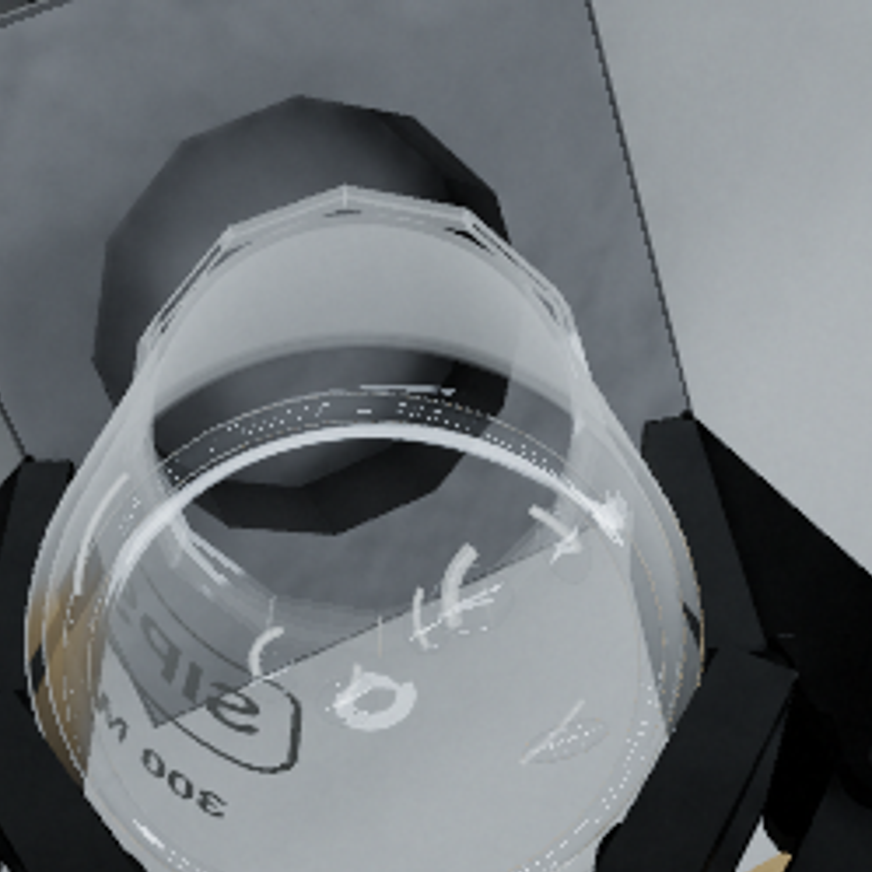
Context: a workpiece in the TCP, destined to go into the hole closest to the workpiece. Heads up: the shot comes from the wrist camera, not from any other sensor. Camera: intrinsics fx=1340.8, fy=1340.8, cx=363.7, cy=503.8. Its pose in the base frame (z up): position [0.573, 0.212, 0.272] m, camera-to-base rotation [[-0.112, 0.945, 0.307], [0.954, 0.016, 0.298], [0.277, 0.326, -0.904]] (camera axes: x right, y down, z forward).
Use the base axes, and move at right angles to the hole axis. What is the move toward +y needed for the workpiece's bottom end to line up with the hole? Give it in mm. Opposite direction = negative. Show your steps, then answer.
Move to the right ≈ -5.0 mm, along [-0.12, 0.99, 0.00]
Move toward the bottom of the picture ≈ -12.9 mm, along [0.99, 0.12, 0.00]
y: -5.0 × 0.99 + -12.9 × 0.12 = -6.5 mm
Final answer: -6.5
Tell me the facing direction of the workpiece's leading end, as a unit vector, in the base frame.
[-0.04, 0.27, -0.96]
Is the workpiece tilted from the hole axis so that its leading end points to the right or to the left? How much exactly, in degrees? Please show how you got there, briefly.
Leading end at [363, 414]
50 mm back along its center line: [363, 520]
If it were straight, that would be at [464, 512]
The difference has a component of 96.8 px to the left
At about 7.03 px/mm, that's 96.8 / 7.03 = 13.8 mm
Its tail end leans asin(13.8 / 50) = 16° that way, so its leading end points to the right
Final answer: Right, 16°
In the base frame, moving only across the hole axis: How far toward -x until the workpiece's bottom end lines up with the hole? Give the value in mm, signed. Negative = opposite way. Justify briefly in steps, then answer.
Move to the right ≈ -5.0 mm, along [-0.12, 0.99, 0.00]
Move toward the bottom of the picture ≈ -12.9 mm, along [0.99, 0.12, 0.00]
x: -5.0 × -0.12 + -12.9 × 0.99 = -12.2 mm
Final answer: 12.2
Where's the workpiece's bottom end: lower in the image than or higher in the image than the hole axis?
Lower
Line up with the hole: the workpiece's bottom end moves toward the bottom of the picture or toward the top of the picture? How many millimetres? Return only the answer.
Up, 12.9 mm
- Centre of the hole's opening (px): [318, 328]
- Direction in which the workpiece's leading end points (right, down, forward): [0.00, -0.35, 0.94]
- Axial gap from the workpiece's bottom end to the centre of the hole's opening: 10.8 mm
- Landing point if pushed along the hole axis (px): [346, 398]
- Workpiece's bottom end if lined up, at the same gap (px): [334, 342]
